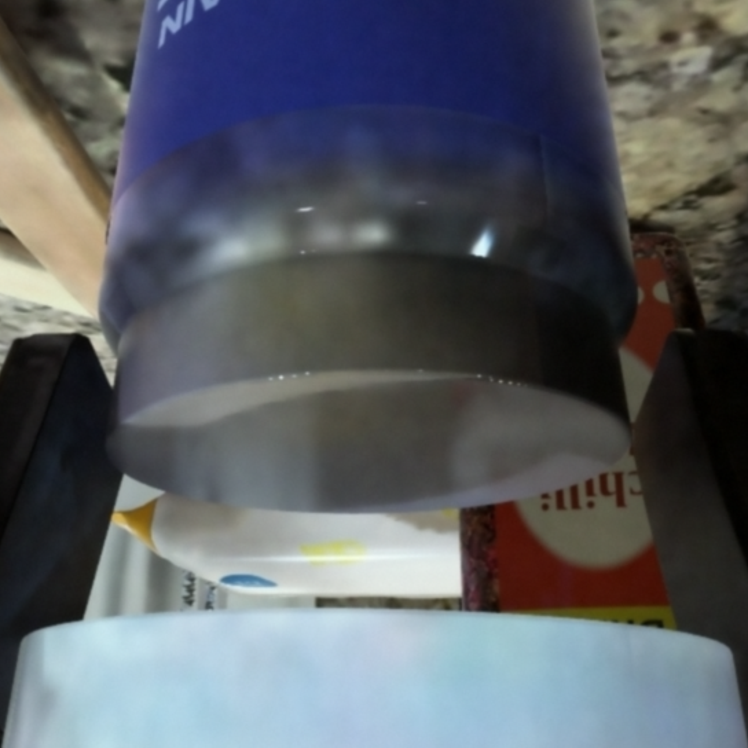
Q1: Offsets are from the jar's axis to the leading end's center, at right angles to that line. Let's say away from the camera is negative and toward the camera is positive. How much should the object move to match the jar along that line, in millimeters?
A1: -2.9 mm

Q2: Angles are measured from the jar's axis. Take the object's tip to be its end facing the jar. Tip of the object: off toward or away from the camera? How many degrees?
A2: Away, 3°

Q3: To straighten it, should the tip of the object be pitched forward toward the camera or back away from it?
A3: The tip should be pitched forward toward the camera.

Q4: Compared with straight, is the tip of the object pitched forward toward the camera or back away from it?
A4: The tip is pitched back away from the camera.
